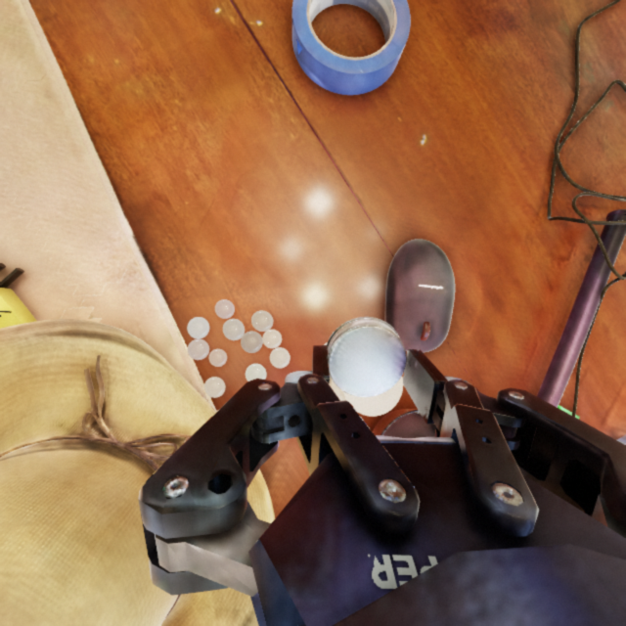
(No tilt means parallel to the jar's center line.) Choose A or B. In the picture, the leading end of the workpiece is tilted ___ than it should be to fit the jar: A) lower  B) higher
B

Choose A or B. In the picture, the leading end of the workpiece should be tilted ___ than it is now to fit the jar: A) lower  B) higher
A

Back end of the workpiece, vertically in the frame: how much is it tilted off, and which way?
19.3°, down

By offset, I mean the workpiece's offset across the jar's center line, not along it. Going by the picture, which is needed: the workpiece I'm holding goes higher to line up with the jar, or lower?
lower

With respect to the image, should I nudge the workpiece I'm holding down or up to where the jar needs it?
down

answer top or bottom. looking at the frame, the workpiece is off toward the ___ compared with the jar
top

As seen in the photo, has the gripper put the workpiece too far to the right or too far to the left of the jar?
It has put it too far to the left.
